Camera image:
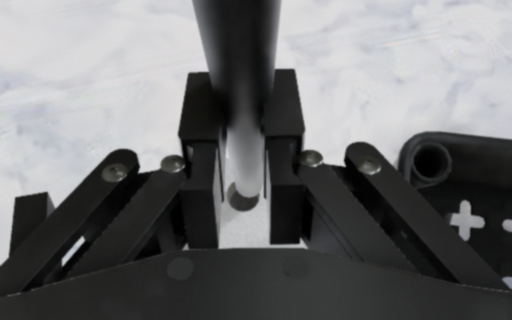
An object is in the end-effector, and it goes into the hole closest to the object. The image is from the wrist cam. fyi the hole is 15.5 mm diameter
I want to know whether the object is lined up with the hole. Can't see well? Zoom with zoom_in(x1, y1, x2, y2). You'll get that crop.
zoom_in(210, 120, 310, 220)
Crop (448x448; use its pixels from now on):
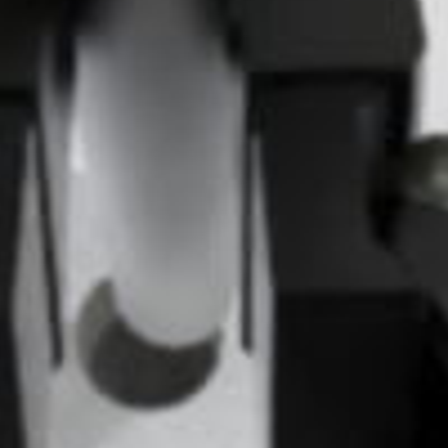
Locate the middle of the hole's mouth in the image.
(148, 336)
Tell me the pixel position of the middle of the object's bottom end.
(175, 287)
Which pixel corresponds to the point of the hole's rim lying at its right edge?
(224, 336)
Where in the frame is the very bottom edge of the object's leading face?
(175, 348)
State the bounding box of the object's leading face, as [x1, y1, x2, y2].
[115, 228, 235, 347]
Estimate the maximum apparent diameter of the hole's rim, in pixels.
150
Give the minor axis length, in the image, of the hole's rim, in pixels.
146
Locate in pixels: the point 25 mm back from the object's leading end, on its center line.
(172, 245)
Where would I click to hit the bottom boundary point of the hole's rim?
(148, 411)
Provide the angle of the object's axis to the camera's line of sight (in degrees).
9
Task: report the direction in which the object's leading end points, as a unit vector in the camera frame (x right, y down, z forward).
[0.00, 0.20, 0.98]
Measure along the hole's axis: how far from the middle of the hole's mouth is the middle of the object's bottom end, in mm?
Can't tell exactly when looking along the axis: about 1 to 27 mm. A side view would settle it.
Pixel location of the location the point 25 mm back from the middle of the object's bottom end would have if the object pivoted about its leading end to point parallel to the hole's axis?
(173, 247)
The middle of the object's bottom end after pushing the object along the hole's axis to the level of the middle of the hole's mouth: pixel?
(176, 306)
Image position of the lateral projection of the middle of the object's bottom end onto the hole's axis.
(146, 318)
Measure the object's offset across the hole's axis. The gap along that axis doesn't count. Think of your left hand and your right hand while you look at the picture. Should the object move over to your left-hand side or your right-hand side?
It should move over to the left-hand side.
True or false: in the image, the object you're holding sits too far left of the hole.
False
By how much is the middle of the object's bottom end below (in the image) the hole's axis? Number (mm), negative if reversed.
-3.1
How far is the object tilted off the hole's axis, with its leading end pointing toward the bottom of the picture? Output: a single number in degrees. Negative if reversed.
0
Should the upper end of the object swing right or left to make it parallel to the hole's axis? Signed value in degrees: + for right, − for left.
0
